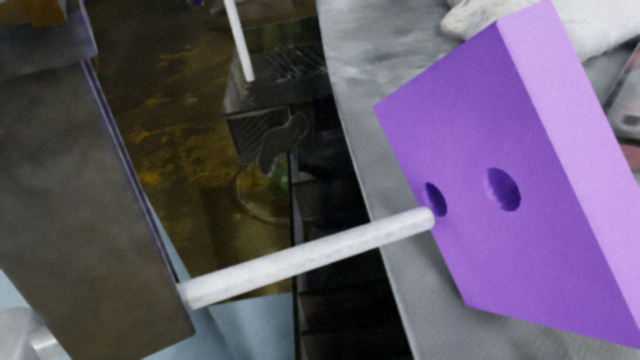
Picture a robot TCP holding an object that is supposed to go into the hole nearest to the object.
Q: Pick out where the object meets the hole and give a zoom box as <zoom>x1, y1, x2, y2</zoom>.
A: <zoom>340, 140, 500, 300</zoom>
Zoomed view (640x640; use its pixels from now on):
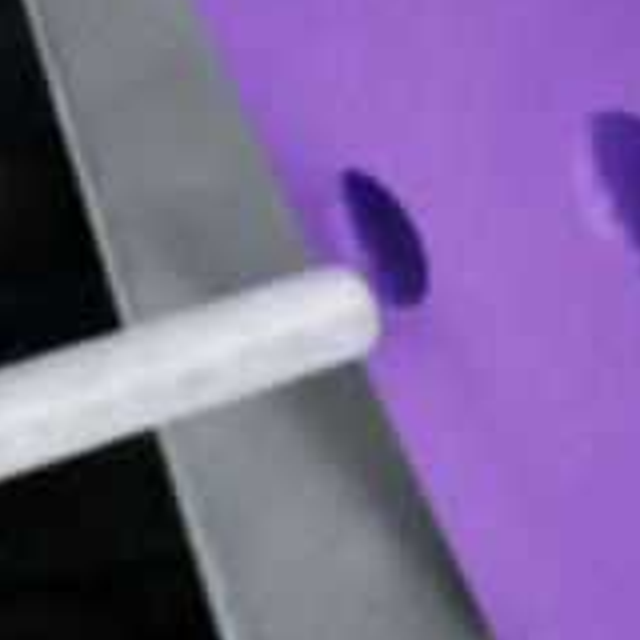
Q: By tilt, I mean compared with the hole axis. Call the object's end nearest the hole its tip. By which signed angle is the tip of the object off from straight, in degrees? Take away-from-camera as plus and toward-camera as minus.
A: +7°
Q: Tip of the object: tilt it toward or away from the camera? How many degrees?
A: Toward, 7°
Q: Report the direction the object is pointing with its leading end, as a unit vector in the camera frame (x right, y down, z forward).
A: [0.90, -0.22, 0.38]
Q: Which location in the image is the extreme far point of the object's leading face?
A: [330, 319]
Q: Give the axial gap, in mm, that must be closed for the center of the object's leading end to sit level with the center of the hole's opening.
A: 6.0 mm
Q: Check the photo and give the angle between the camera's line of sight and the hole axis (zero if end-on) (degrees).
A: 60
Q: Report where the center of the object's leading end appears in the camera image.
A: [354, 307]
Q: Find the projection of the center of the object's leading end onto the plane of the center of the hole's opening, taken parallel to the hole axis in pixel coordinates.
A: [402, 280]
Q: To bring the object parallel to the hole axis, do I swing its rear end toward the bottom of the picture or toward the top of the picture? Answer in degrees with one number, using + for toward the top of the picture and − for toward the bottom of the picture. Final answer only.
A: -10
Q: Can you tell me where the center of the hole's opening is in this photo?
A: [375, 238]
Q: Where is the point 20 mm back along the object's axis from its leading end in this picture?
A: [180, 362]
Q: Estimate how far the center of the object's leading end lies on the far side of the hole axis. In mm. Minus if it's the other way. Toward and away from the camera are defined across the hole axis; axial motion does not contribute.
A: -0.2
